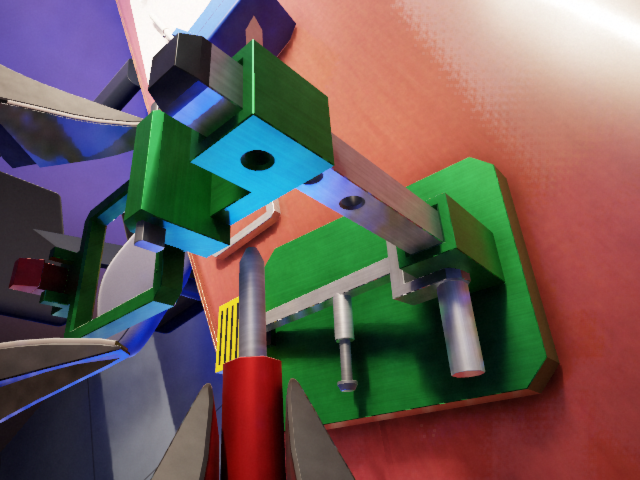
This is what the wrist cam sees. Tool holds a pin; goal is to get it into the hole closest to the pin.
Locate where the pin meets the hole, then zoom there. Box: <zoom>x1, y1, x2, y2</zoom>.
<zoom>100, 70, 430, 400</zoom>
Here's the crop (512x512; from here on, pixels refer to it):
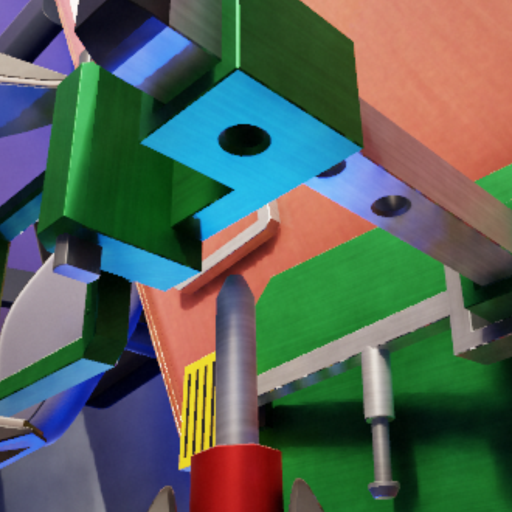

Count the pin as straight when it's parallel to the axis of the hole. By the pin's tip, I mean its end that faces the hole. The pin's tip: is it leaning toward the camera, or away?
away

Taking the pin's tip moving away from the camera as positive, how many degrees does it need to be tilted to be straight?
-5°

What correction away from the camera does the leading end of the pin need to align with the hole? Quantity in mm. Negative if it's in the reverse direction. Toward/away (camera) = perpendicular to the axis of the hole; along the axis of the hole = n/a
-7.7

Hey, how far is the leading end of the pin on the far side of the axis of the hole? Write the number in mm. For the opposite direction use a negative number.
7.7

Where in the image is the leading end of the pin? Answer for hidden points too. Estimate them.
[235, 277]

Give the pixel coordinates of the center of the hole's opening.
[244, 139]

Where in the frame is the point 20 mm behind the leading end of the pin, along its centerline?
[236, 396]

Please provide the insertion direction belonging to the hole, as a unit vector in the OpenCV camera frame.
[-0.07, -0.88, 0.46]

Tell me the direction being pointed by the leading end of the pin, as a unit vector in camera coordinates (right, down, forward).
[-0.08, -0.84, 0.53]

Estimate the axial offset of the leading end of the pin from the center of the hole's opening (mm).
21.0

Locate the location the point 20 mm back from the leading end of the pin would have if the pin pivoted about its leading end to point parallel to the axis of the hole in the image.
[236, 400]

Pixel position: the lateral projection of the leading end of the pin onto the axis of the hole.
[245, 253]

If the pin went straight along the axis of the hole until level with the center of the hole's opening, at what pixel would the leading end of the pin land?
[234, 167]

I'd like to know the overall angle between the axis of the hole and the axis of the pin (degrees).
5
